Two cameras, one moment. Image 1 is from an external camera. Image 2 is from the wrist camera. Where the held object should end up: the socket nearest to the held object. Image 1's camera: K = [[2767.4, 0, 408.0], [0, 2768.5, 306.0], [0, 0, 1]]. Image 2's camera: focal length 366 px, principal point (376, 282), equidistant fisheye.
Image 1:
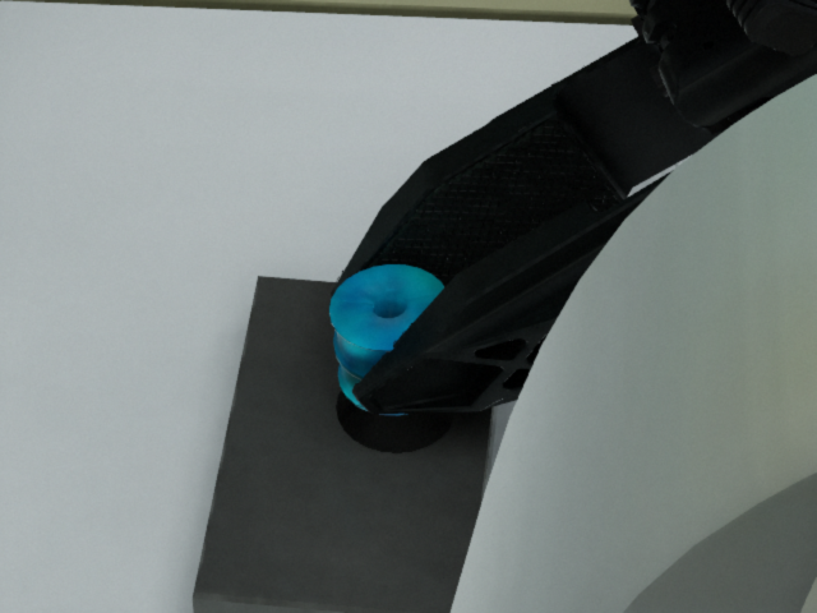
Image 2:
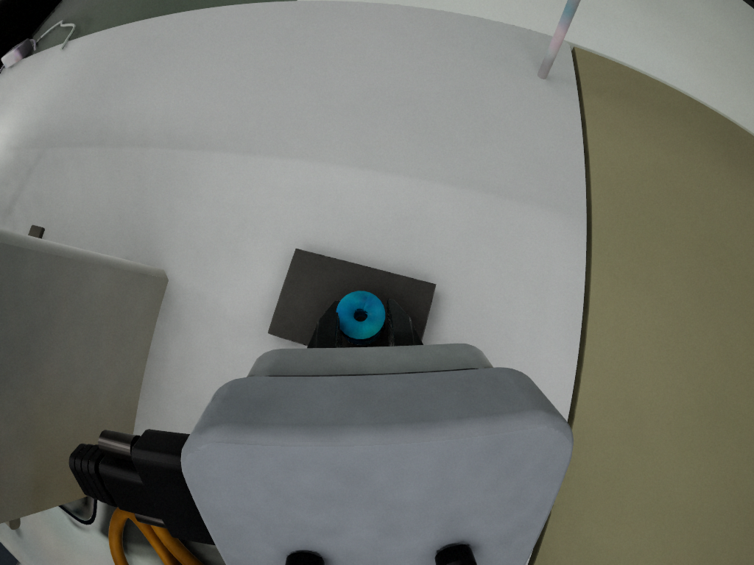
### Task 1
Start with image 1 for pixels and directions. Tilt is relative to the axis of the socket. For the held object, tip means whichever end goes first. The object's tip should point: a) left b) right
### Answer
a
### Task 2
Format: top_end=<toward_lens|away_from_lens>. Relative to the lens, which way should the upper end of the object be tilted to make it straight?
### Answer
top_end=toward_lens
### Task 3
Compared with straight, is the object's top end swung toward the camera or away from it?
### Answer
The top end is swung away from the camera.
